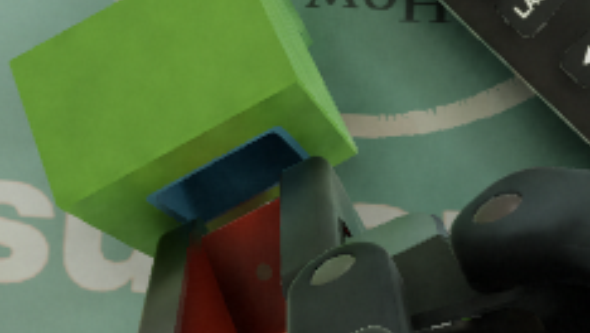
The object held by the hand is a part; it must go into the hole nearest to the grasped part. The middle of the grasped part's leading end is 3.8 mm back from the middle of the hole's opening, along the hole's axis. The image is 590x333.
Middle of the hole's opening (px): x=234, y=180
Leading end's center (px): x=254, y=220
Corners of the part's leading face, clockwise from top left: x=187, y=241, x=292, y=188, x=315, y=201, x=219, y=250
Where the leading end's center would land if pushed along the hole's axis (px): x=244, y=196

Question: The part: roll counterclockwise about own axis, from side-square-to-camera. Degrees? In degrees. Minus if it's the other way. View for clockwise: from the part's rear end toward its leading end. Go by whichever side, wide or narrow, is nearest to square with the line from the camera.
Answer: 10

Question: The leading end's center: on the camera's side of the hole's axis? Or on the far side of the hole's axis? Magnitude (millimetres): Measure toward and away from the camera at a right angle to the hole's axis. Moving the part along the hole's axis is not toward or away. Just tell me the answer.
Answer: 7.7 mm to the far side

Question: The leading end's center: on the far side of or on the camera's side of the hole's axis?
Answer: Far side

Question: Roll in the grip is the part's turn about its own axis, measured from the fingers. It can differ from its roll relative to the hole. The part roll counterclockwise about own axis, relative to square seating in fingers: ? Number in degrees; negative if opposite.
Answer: 0

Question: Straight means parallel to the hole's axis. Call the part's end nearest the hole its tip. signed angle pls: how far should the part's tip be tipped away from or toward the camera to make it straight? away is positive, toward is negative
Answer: +8°

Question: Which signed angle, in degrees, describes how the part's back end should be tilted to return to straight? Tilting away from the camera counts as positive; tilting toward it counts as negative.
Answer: -8°
